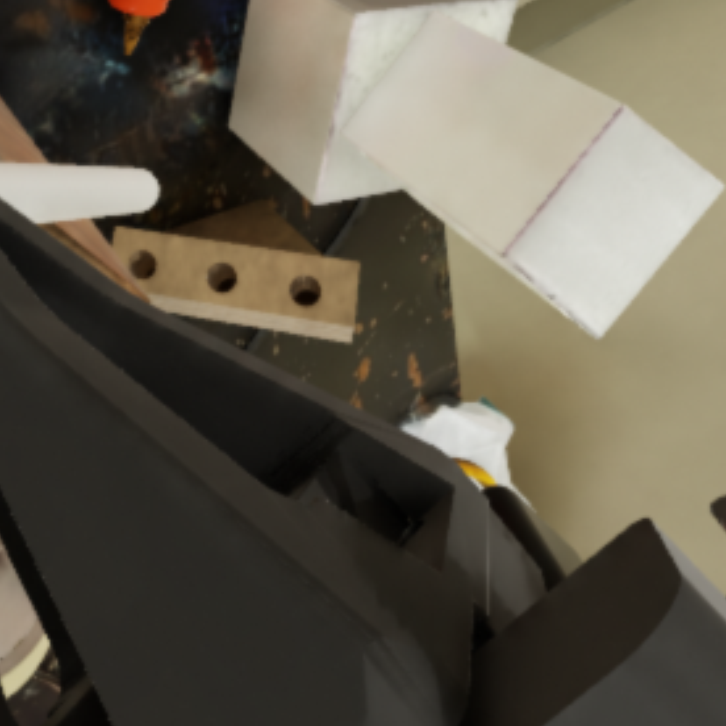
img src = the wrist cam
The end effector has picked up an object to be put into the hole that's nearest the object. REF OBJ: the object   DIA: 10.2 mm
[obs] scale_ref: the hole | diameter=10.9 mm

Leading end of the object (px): (138, 190)
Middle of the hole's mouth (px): (221, 277)
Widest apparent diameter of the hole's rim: 31 px
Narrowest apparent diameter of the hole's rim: 30 px
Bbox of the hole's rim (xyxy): [206, 262, 236, 293]
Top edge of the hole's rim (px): (220, 262)
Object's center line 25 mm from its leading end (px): (105, 191)
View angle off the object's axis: 17 degrees

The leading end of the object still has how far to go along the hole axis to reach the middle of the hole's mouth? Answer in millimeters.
Can't tell exactly from nearly end-on: roughly 119 to 157 mm. A side view would settle it.
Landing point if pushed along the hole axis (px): (206, 278)
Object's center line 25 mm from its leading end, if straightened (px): (118, 163)

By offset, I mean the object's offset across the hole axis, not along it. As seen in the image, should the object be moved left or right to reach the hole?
Right

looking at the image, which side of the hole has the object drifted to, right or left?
left

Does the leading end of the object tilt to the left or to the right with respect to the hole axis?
Right

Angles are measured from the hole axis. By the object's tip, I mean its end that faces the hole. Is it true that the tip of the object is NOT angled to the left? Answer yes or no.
yes

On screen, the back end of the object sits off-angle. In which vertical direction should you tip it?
Up

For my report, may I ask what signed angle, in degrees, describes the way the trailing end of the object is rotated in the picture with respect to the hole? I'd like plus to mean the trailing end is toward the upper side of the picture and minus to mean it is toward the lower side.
-13°

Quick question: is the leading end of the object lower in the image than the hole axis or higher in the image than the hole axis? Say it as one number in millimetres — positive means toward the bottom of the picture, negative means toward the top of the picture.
0.0
